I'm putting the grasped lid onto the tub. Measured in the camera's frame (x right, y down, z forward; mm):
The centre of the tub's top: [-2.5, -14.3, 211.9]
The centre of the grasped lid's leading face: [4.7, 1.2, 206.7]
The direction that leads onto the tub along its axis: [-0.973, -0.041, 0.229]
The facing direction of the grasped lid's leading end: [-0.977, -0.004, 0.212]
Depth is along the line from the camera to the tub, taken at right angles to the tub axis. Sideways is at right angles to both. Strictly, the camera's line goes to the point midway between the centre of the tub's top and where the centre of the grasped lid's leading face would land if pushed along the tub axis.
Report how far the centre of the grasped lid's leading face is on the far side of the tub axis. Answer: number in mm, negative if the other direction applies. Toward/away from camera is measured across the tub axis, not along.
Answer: -4
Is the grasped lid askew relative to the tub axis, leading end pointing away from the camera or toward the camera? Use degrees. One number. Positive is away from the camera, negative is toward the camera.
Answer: -1
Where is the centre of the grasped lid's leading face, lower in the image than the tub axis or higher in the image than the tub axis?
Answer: Lower
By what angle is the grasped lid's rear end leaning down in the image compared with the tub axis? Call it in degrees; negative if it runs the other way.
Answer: -2
